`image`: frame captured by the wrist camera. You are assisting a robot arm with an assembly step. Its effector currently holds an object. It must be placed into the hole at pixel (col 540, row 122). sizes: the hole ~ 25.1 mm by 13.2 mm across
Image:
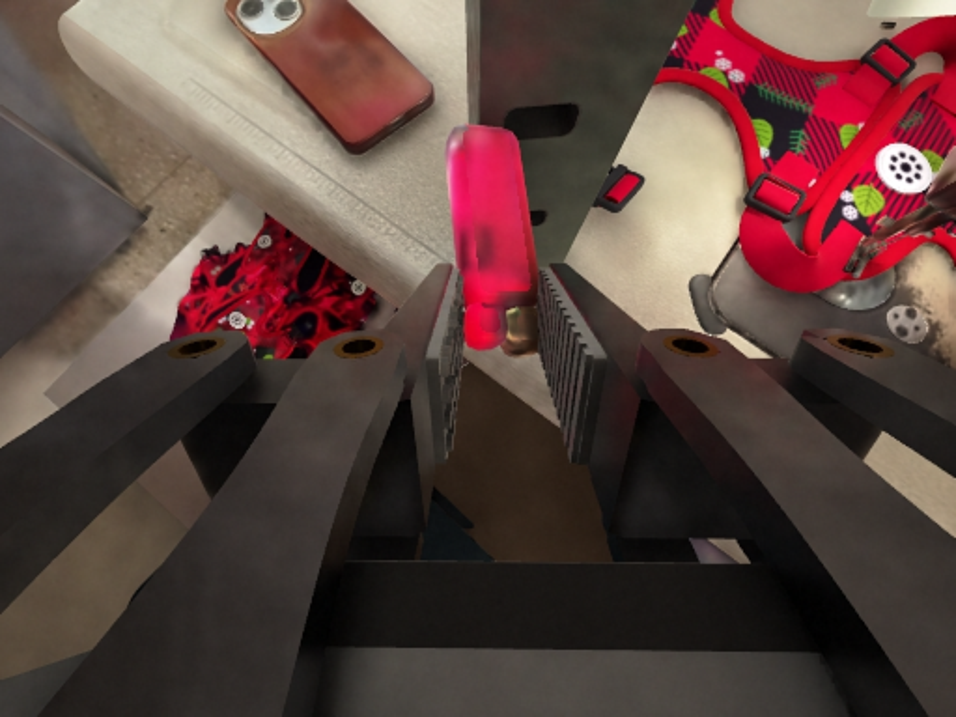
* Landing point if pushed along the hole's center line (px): (478, 121)
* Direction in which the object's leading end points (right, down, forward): [-0.11, -0.97, 0.20]
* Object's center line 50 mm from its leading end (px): (498, 276)
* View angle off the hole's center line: 47°

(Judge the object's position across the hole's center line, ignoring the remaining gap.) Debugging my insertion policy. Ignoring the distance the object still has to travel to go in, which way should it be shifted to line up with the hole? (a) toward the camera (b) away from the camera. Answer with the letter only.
b

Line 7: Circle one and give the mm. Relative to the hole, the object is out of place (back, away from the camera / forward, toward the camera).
Forward, toward the camera, 7 mm
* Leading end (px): (479, 135)
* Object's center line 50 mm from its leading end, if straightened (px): (498, 275)

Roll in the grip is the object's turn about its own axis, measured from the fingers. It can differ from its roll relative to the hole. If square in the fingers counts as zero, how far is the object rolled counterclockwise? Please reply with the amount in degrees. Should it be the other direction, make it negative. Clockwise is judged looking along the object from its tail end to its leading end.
-14

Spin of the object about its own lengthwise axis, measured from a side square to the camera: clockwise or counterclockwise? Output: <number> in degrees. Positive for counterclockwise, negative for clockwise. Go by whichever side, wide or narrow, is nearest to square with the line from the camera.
-19

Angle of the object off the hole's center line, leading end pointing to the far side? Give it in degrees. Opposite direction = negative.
-1

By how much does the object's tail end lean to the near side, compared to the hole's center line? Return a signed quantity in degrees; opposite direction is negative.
-1

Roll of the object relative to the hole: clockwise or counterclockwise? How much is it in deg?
Clockwise, 13°

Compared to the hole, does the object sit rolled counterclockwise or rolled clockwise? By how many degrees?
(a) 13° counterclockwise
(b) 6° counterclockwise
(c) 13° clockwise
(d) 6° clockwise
c
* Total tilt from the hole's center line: 1°
